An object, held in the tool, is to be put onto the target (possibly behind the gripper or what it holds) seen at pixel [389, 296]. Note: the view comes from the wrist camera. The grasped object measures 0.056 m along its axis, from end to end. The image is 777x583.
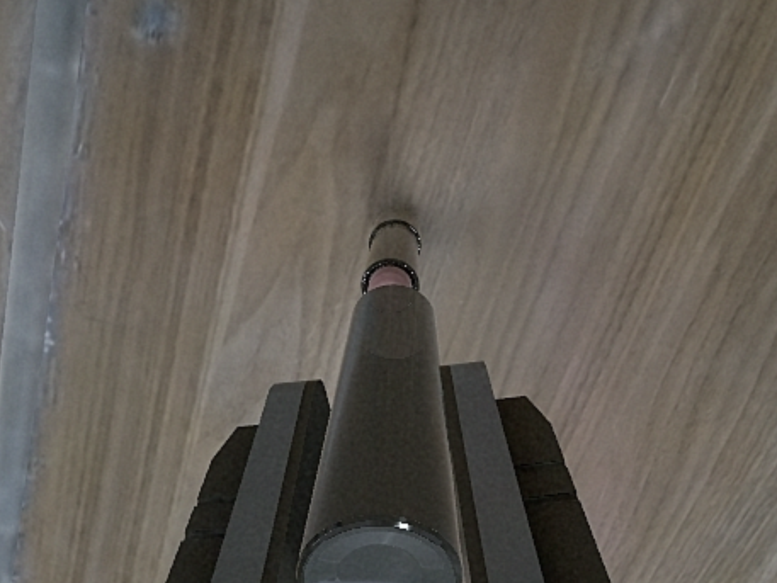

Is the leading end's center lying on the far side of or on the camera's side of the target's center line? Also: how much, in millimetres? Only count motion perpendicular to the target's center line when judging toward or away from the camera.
1.8 mm to the camera's side
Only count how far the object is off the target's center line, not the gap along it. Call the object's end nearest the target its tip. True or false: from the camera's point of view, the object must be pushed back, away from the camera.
True
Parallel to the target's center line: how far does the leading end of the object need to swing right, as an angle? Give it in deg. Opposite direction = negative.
1
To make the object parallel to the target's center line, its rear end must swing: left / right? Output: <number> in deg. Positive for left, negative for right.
1
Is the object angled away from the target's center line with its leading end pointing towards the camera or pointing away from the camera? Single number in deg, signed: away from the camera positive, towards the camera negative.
-4
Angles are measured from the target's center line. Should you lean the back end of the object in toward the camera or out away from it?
toward
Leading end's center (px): [393, 323]
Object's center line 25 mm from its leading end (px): [389, 396]
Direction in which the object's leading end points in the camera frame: [0.00, -0.32, 0.95]
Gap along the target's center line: 19.4 mm
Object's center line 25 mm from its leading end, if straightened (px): [388, 387]
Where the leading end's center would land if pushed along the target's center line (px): [396, 290]
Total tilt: 4°
